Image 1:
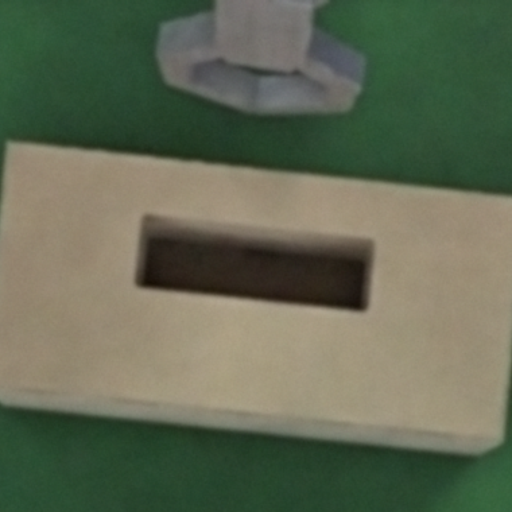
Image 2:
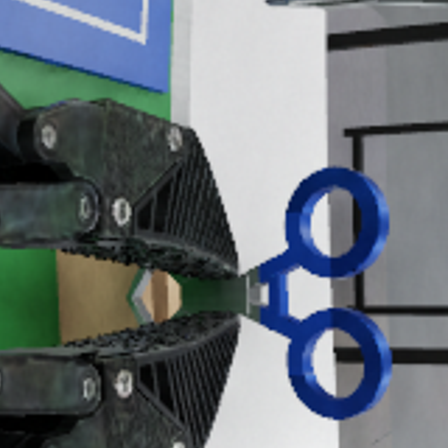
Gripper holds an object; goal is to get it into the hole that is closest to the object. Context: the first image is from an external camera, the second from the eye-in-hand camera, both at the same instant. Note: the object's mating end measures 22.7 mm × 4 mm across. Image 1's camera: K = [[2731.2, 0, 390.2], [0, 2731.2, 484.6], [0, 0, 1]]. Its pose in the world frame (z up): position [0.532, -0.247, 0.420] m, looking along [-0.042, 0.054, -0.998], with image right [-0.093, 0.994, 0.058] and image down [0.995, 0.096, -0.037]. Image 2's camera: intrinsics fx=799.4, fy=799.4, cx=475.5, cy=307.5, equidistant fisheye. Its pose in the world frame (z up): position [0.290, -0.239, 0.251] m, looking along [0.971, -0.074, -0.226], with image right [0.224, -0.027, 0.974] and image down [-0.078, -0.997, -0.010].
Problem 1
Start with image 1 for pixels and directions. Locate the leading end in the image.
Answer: (257, 97)

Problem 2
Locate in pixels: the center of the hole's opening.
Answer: (255, 263)

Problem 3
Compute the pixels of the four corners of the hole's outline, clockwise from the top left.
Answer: (141, 213), (376, 239), (368, 312), (133, 287)

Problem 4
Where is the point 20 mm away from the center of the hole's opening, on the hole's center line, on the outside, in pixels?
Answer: (256, 241)

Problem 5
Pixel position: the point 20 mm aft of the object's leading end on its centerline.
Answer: (262, 44)

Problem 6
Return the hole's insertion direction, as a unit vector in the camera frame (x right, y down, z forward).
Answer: [-0.06, 0.04, 1.00]

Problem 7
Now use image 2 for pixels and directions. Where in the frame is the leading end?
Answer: (130, 297)

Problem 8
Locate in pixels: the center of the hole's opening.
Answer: (159, 288)

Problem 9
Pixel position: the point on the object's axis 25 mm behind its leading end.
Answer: (196, 296)

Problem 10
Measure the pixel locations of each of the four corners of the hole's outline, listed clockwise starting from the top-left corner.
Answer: (150, 243), (166, 243), (169, 331), (153, 334)

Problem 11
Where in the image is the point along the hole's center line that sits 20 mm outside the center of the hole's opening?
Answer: (213, 287)

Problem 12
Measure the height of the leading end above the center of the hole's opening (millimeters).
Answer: 2.7 mm

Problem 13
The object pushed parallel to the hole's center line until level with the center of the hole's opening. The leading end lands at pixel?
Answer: (123, 297)

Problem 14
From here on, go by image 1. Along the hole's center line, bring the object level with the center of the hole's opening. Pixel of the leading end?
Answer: (257, 102)

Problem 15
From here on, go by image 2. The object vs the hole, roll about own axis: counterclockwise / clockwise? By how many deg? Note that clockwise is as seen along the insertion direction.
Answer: clockwise, 3°

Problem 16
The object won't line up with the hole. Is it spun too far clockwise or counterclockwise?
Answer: It's spun 3° too far clockwise.

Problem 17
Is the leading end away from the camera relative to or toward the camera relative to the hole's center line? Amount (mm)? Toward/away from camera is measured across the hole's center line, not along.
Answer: toward, 18.6 mm

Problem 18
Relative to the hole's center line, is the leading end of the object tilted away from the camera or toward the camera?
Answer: away

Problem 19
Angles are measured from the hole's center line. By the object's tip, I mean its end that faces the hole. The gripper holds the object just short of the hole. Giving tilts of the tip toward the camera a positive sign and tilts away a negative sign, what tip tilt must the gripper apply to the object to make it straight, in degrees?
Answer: +6°
